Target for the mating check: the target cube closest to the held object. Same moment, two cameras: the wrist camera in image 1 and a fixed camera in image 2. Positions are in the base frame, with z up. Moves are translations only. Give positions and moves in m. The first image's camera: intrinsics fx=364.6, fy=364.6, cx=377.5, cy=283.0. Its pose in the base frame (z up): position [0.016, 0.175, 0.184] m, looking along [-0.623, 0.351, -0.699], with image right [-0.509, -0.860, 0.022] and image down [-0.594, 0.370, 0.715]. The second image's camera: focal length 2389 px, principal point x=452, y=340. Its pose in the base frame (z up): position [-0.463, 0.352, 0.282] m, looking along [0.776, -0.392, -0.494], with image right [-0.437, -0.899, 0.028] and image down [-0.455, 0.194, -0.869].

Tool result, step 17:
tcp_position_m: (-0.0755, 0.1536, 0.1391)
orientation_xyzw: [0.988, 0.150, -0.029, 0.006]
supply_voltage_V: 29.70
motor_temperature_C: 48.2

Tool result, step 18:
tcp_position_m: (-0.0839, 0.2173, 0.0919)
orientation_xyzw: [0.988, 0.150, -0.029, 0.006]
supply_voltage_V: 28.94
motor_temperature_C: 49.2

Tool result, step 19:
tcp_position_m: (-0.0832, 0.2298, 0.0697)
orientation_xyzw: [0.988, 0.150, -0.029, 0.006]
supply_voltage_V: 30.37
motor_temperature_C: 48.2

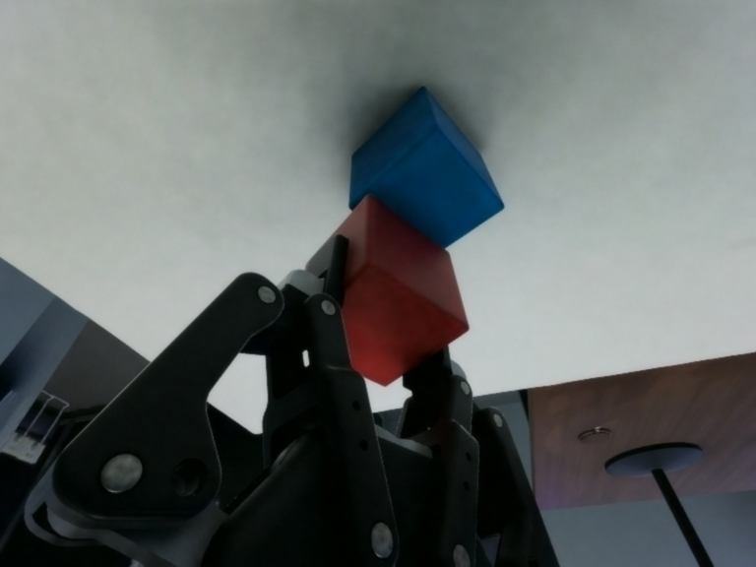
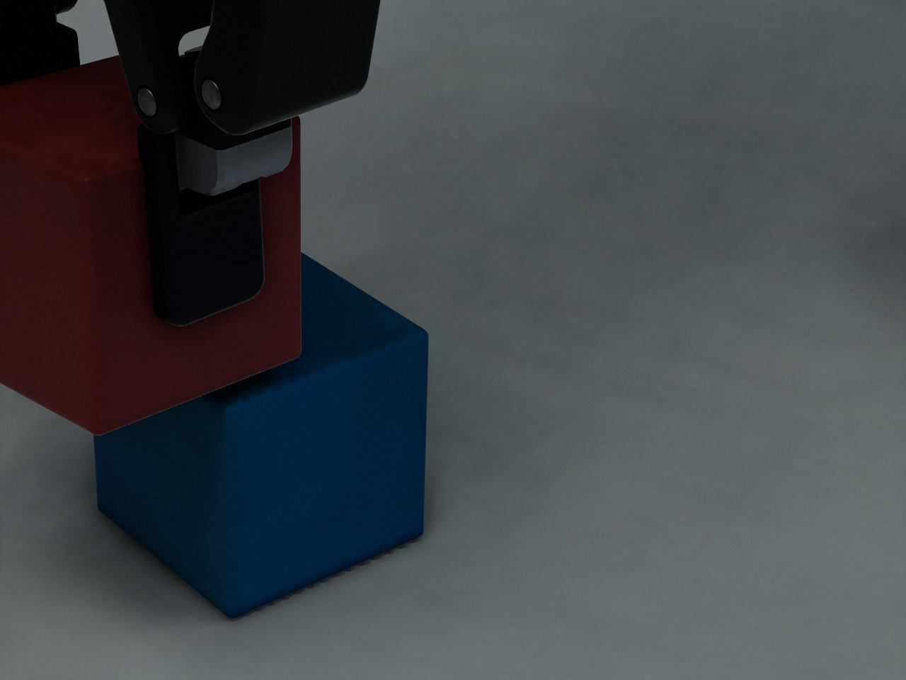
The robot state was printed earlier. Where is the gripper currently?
(-0.0832, 0.2298, 0.0697)

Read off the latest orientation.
[0.988, 0.150, -0.029, 0.006]
